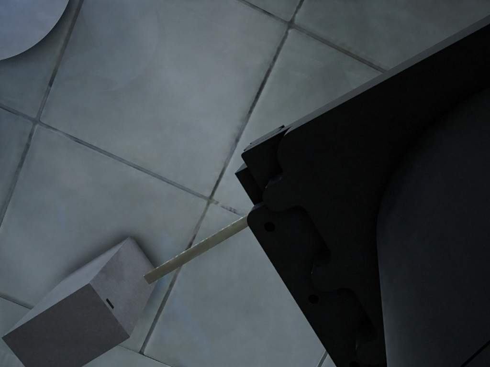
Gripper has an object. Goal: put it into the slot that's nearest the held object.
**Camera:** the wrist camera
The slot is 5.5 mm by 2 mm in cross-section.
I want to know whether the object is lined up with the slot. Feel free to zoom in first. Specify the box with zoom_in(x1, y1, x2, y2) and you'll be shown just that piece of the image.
zoom_in(90, 220, 200, 330)
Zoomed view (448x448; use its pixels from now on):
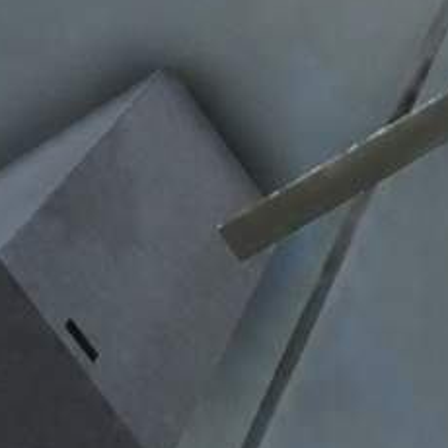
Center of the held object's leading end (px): (230, 244)
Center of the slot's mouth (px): (81, 340)
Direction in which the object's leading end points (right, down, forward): [-0.86, 0.51, 0.05]
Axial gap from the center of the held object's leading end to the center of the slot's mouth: 19.7 mm
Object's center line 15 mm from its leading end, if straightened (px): (340, 176)
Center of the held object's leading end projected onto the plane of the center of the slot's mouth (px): (87, 331)

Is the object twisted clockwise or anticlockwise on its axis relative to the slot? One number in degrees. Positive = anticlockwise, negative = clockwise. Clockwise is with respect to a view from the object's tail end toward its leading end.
1

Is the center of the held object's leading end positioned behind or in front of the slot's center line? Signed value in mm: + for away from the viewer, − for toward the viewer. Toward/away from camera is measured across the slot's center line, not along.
1.9

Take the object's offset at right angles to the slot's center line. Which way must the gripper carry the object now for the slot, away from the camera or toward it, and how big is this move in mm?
Toward the camera, 1.9 mm.

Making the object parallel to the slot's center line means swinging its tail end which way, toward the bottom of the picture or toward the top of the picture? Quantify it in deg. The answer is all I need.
1 degree up

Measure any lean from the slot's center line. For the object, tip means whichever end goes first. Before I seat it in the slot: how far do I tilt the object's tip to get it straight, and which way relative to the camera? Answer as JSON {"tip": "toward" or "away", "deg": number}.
{"tip": "away", "deg": 2}

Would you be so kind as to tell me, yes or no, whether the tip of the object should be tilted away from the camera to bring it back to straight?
Yes
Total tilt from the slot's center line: 2 degrees
